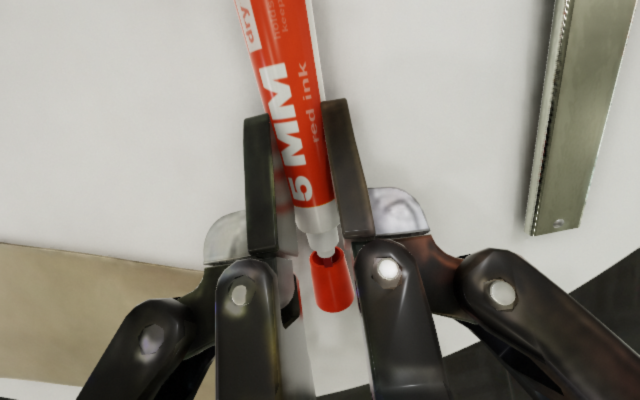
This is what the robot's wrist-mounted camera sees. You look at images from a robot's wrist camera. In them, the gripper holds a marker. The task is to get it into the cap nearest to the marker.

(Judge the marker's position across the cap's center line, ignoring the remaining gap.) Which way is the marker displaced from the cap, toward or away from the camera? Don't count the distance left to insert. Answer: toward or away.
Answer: toward
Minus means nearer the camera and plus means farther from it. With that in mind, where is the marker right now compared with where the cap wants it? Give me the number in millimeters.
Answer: -6 mm
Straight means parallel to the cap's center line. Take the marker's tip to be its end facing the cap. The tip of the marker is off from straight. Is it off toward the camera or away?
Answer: away
